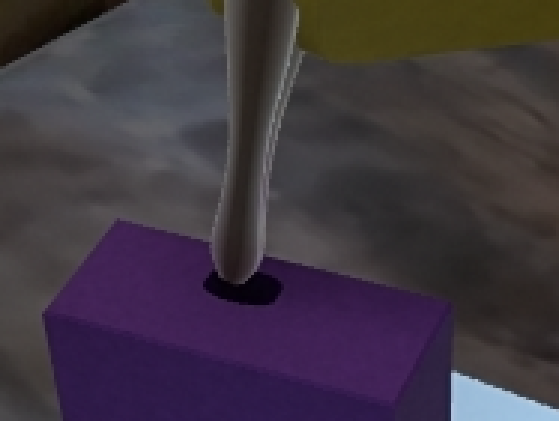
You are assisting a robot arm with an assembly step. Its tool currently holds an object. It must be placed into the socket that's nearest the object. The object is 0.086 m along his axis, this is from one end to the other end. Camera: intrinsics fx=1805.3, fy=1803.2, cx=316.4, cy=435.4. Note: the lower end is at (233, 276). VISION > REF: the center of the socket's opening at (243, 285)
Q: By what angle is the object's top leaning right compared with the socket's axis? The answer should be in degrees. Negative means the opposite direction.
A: +10
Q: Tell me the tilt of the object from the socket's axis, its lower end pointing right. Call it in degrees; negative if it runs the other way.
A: -10
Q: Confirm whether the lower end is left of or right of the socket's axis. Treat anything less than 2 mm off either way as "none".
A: none
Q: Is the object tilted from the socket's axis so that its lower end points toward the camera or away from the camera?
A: Away
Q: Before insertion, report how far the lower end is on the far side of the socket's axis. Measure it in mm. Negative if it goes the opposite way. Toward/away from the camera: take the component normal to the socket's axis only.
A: -1.4
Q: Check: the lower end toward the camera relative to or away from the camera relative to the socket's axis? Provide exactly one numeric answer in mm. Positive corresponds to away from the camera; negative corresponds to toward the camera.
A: -1.4
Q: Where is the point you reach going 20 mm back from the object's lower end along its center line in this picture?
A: (251, 147)
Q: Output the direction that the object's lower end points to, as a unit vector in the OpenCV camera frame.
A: [-0.14, 0.65, 0.75]
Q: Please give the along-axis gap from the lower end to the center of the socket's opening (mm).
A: 2.8
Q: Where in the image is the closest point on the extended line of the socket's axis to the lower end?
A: (241, 267)
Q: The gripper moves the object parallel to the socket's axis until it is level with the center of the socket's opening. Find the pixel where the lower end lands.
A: (234, 293)
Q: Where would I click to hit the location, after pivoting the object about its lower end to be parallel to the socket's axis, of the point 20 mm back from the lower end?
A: (220, 138)
